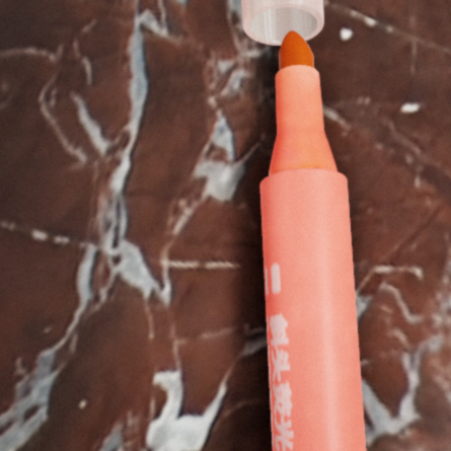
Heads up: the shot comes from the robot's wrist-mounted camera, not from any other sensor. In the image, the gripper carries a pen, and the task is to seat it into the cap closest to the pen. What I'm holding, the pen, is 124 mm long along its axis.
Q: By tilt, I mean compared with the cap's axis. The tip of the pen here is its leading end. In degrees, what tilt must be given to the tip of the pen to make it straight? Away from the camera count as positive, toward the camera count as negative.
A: -3°

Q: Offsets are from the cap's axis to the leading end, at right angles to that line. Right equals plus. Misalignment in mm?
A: 2 mm
